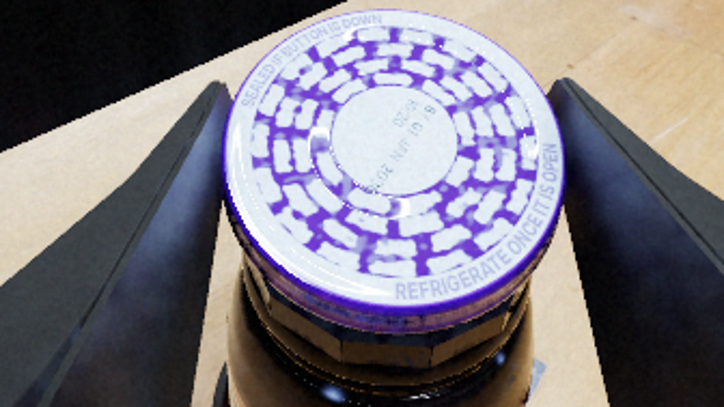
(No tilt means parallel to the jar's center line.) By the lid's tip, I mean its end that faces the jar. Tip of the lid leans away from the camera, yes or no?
Yes

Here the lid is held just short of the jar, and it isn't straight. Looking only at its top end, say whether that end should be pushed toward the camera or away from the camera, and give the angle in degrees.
Away from the camera, 16.6°
